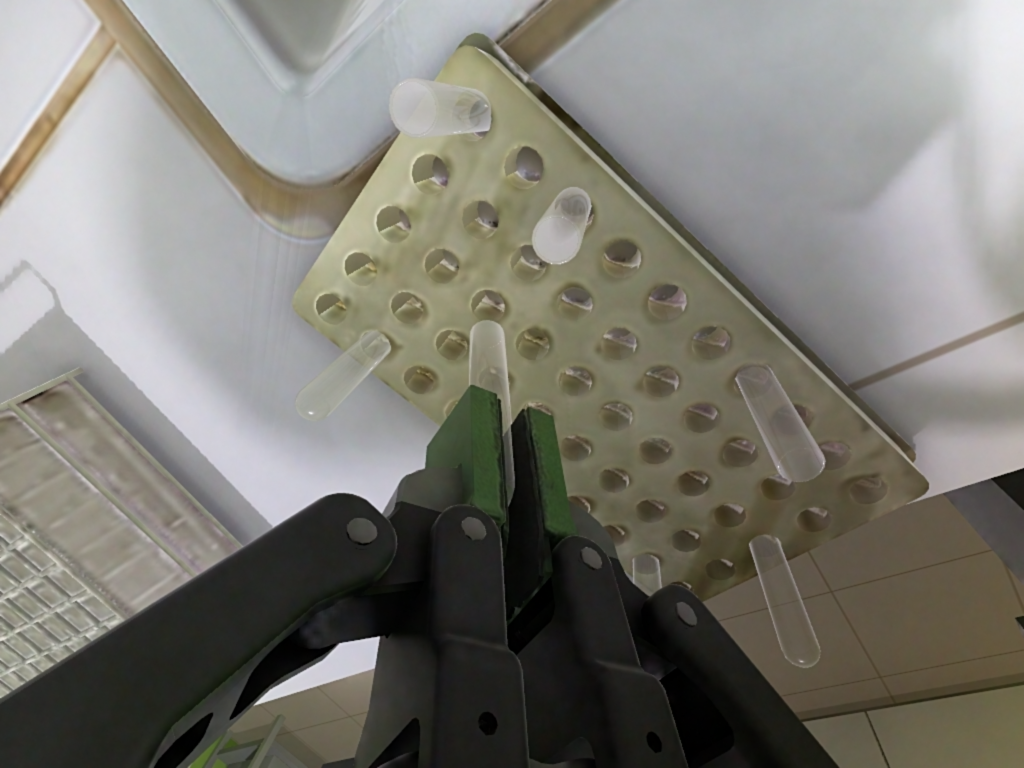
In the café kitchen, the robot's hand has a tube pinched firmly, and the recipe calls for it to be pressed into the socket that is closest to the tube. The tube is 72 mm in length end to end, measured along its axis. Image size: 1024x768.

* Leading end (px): x=487, y=334
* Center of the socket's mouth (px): x=487, y=306
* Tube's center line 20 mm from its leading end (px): x=488, y=369
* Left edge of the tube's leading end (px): x=469, y=335
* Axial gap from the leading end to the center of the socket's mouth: 15.8 mm
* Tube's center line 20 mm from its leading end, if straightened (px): x=472, y=359
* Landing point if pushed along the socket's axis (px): x=496, y=317
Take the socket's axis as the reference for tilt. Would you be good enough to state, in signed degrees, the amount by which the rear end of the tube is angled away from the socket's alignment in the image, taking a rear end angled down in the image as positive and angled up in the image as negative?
+10°
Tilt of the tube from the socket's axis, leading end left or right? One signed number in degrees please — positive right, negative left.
-13
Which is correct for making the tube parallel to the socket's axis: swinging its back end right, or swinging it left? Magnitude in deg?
13° left
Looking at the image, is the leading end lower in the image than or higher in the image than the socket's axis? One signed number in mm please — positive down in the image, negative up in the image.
4.1
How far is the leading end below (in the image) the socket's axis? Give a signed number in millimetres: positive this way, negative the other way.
4.1
